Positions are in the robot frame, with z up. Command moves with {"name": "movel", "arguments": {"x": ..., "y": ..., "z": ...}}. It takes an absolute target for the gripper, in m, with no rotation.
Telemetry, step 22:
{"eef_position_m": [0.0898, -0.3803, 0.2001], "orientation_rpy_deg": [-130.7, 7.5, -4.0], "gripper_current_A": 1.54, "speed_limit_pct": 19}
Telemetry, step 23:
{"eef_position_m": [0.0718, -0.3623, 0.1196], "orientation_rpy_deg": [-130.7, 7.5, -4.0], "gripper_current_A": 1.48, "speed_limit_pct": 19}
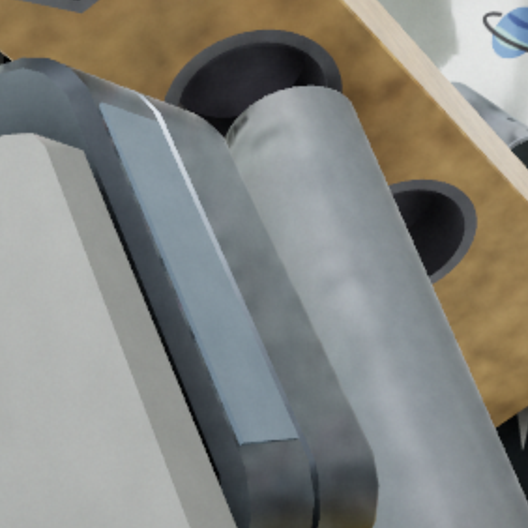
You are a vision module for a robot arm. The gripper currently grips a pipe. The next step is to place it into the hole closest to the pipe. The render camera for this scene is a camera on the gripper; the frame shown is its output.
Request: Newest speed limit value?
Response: 19%
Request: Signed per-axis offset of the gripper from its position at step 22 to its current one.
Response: [-0.0180, 0.0180, -0.0805]
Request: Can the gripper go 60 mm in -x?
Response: {"name": "movel", "arguments": {"x": 0.0118, "y": -0.3623, "z": 0.1196}}
